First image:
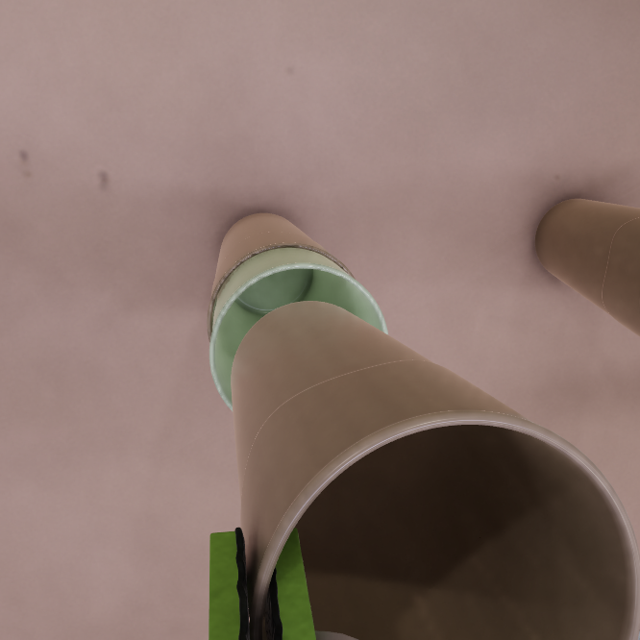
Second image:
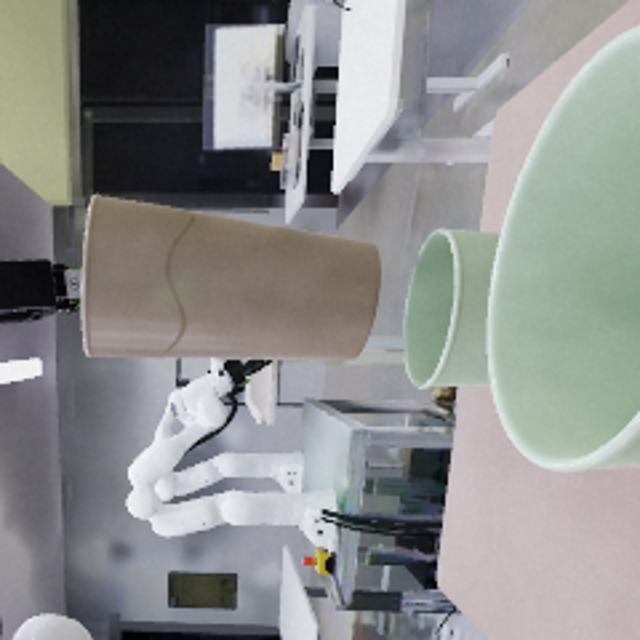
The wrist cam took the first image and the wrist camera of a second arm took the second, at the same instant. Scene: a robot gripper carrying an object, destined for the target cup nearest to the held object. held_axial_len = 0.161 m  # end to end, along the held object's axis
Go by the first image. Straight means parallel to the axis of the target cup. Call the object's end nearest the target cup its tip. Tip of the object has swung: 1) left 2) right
1

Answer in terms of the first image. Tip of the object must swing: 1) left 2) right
2

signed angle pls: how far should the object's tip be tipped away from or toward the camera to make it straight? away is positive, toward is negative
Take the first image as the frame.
-2.9°

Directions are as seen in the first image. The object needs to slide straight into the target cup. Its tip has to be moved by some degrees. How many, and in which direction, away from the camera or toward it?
2.9 degrees, toward the camera.

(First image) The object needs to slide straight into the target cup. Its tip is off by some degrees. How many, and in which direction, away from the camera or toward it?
2.9 degrees, away from the camera.

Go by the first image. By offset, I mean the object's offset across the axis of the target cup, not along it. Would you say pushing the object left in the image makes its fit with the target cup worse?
Yes

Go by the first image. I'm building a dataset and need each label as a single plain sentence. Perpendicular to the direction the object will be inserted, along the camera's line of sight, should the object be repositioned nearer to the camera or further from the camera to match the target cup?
It should be repositioned further from the camera.

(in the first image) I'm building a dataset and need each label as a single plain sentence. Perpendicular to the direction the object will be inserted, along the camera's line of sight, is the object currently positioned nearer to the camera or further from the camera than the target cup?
It is positioned nearer to the camera.
